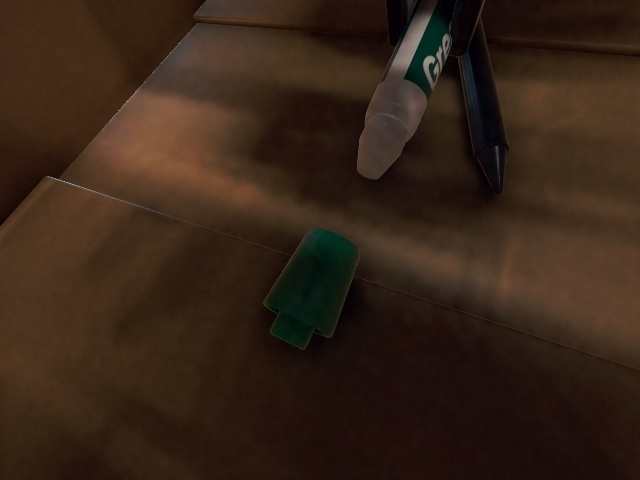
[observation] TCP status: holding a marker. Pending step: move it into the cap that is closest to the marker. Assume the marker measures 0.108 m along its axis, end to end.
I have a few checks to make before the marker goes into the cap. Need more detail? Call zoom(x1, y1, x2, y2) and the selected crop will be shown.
zoom(260, 0, 550, 290)
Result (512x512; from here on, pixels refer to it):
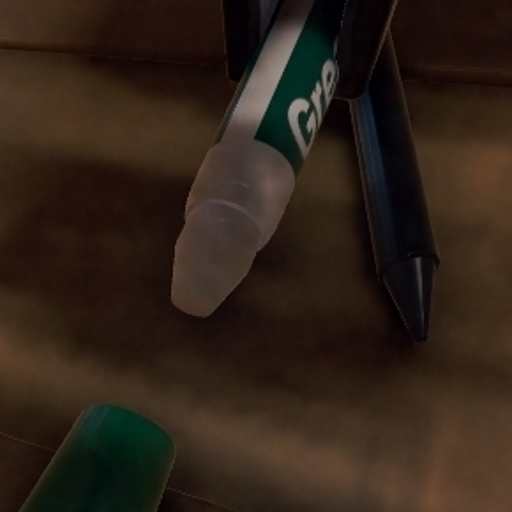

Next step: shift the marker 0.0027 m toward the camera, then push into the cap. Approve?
No. Tilt the marker's rear end 12 deg away from the camera, pivoting on its leading end. Then make that move, and slide it straight in.
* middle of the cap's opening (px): (129, 431)
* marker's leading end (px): (191, 305)
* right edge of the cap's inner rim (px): (171, 451)
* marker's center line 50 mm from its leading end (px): (287, 86)
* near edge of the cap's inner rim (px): (137, 415)
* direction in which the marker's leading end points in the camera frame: [-0.41, 0.90, -0.14]
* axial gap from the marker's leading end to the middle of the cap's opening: 0.0287 m
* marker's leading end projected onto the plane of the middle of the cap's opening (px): (127, 436)
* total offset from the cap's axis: 0.0027 m
